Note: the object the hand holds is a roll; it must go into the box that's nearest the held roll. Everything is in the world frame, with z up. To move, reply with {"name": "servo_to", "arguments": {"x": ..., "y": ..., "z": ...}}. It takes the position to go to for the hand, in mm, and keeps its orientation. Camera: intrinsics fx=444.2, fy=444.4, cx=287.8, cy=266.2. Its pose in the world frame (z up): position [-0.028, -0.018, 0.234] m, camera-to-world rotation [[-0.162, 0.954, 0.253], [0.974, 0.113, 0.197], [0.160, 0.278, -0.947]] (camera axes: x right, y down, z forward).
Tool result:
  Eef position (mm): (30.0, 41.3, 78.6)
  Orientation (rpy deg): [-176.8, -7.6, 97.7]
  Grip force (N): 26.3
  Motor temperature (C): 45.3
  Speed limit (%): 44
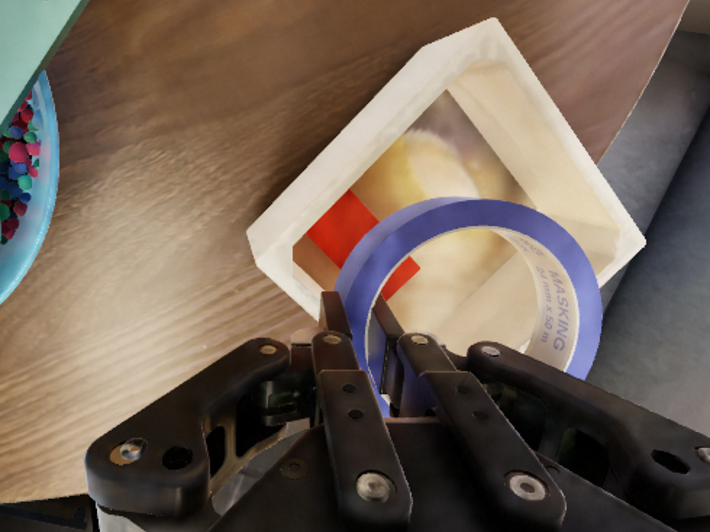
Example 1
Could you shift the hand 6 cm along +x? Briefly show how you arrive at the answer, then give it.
Now at (30.0, 41.3, 78.6)
Move by (60.0, 0.0, 0.0)
x: 30.0 + 60.0 = 90.0
y: 41.3 + 0.0 = 41.3
z: 78.6 + 0.0 = 78.6
Answer: {"name": "servo_to", "arguments": {"x": 90.0, "y": 41.3, "z": 78.6}}

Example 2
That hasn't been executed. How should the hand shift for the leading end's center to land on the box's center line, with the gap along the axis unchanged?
{"name": "servo_to", "arguments": {"x": 5.7, "y": 52.4, "z": 78.6}}
